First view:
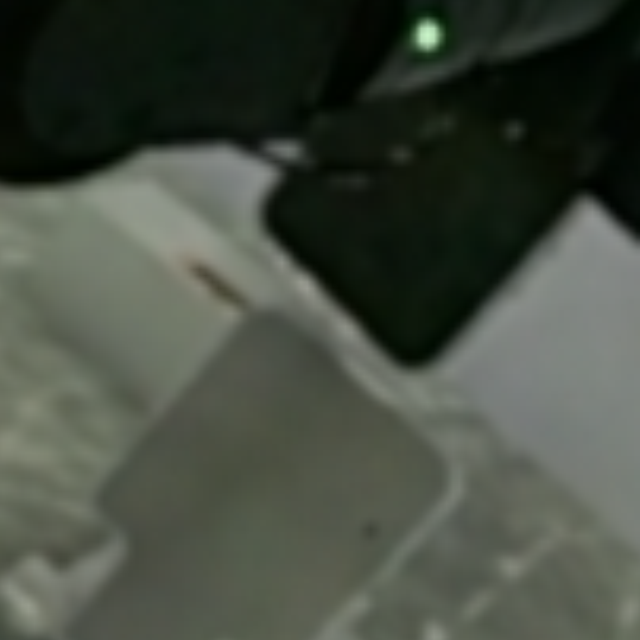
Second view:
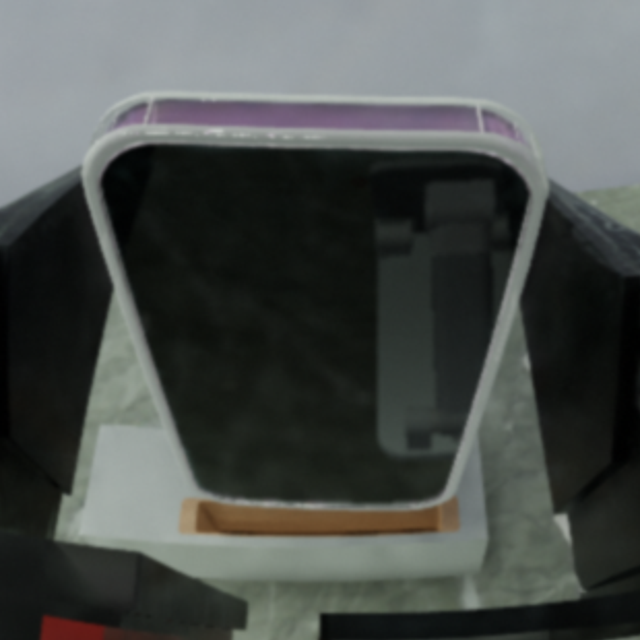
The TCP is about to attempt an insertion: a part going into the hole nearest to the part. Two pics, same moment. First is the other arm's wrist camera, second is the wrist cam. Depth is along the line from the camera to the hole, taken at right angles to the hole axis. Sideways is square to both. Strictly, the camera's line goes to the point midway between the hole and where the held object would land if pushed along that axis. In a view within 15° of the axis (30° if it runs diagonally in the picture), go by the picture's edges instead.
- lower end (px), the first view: (327, 310)
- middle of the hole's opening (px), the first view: (290, 345)
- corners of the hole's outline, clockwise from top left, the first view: (184, 267), (202, 262), (396, 427), (381, 435)
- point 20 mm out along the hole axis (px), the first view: (324, 294)
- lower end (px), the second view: (321, 495)
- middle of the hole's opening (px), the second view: (317, 518)
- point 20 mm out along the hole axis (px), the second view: (309, 496)
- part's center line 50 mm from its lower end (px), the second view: (319, 423)
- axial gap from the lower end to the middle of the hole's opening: 15.9 mm
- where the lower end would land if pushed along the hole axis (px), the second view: (326, 512)
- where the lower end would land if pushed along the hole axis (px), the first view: (300, 350)

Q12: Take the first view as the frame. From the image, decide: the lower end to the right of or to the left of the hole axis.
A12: right

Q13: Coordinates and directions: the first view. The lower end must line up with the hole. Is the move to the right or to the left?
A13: left

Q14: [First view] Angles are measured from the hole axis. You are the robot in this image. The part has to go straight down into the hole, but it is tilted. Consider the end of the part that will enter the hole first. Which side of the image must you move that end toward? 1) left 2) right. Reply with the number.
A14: 2

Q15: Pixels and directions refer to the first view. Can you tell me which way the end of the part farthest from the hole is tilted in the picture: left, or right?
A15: Right

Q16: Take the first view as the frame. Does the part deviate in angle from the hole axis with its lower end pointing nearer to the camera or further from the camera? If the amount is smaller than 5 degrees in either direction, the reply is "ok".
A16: ok

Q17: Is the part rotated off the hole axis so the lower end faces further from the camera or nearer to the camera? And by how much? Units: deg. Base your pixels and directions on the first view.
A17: further, 1 degree
